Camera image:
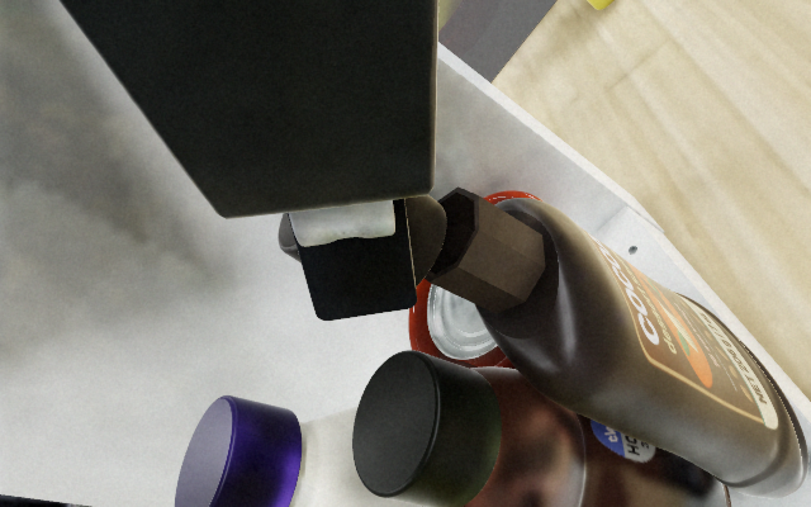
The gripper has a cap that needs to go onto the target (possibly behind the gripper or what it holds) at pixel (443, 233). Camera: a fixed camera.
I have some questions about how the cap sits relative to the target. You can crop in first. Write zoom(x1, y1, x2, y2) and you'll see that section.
zoom(280, 80, 530, 330)
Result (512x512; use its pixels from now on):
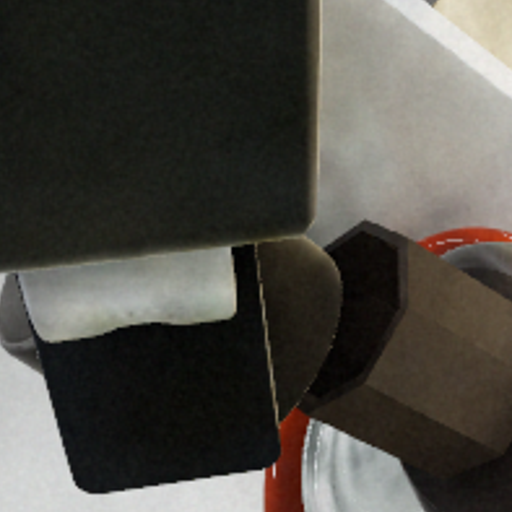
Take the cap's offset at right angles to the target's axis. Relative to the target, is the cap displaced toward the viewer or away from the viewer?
Away from the viewer
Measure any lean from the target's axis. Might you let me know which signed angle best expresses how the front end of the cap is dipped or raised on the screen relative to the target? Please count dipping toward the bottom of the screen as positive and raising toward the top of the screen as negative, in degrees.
+7°
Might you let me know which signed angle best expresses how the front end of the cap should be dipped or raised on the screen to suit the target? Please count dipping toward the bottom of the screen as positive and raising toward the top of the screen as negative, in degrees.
-7°
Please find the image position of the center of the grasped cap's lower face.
(249, 355)
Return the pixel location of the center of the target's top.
(335, 314)
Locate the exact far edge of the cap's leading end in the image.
(199, 326)
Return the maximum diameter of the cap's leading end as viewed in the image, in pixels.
255 px
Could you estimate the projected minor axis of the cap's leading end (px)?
126 px
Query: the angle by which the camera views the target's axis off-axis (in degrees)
57°
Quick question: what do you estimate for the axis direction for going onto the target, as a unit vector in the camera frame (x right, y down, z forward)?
[0.78, 0.38, 0.51]
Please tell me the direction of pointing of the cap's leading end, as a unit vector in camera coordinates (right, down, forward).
[0.72, 0.49, 0.50]
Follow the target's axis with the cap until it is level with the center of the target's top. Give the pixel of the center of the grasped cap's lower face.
(288, 374)
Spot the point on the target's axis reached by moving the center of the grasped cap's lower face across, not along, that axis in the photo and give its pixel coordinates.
(296, 293)
